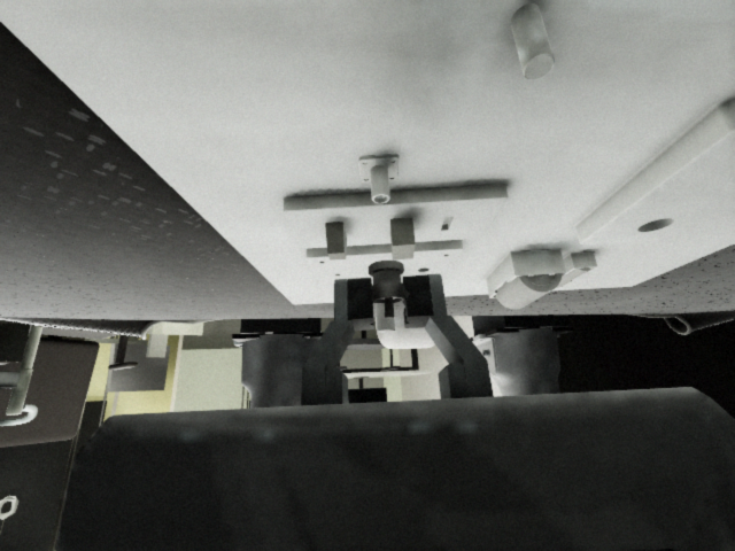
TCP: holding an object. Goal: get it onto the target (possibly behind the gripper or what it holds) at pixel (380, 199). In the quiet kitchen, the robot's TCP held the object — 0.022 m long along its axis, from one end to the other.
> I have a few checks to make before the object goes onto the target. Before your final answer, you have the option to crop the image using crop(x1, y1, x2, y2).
crop(280, 160, 450, 330)
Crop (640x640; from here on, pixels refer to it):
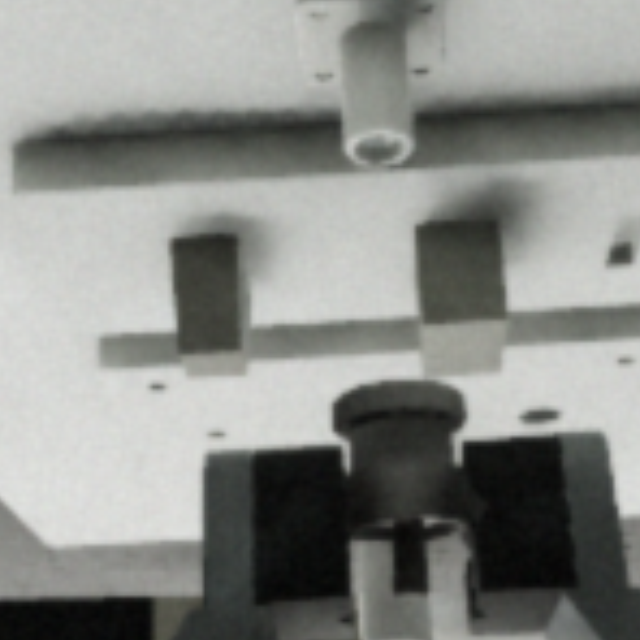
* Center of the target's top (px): x=379, y=149
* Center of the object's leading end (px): x=398, y=400
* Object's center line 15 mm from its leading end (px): x=406, y=532
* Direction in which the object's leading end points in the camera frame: [-0.05, -0.96, 0.29]
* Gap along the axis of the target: 32.0 mm
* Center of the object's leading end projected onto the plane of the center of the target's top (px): x=381, y=148
